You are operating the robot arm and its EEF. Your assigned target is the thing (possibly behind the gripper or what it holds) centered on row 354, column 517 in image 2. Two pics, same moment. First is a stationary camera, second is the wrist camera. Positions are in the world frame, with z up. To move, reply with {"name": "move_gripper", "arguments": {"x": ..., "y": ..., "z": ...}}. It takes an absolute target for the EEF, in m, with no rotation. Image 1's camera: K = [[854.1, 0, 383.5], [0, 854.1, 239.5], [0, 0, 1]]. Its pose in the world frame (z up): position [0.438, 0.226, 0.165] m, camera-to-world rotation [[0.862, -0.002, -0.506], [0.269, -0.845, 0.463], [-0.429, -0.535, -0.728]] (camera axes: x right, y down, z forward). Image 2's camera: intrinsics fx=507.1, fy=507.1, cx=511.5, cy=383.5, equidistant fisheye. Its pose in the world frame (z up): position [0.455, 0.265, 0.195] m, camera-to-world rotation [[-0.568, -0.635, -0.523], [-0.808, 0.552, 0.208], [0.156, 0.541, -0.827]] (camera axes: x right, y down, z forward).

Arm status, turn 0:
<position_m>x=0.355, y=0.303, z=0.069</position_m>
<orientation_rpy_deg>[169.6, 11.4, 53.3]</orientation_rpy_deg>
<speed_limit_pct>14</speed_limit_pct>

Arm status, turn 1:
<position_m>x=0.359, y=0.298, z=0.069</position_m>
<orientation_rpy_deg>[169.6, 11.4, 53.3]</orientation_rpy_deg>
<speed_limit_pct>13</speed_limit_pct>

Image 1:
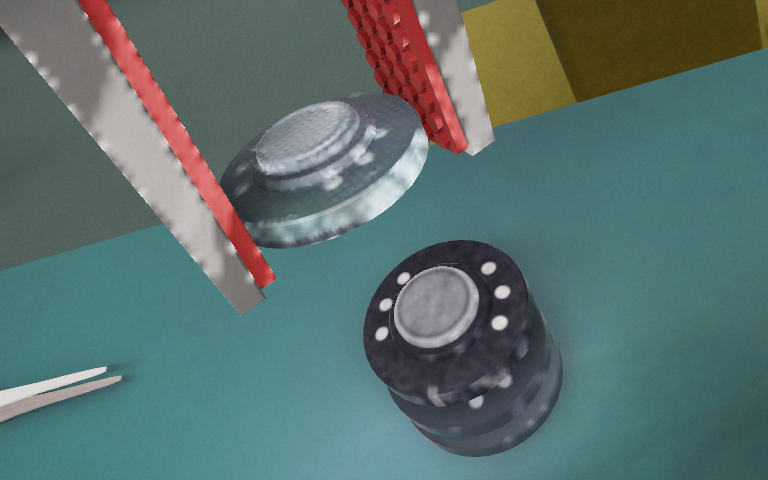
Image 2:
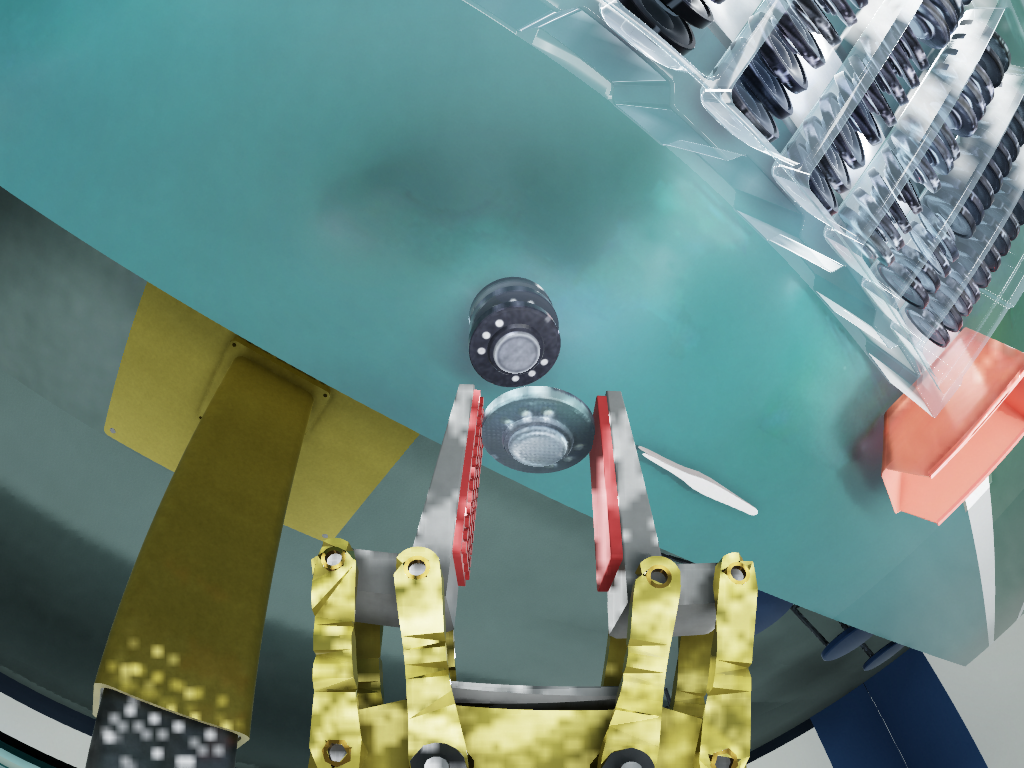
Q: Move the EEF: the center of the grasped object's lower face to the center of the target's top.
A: {"name": "move_gripper", "arguments": {"x": 0.362, "y": 0.296, "z": 0.030}}
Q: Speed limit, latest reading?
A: 13%
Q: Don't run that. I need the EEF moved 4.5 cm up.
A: {"name": "move_gripper", "arguments": {"x": 0.359, "y": 0.298, "z": 0.114}}
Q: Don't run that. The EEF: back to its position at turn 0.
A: {"name": "move_gripper", "arguments": {"x": 0.355, "y": 0.303, "z": 0.069}}
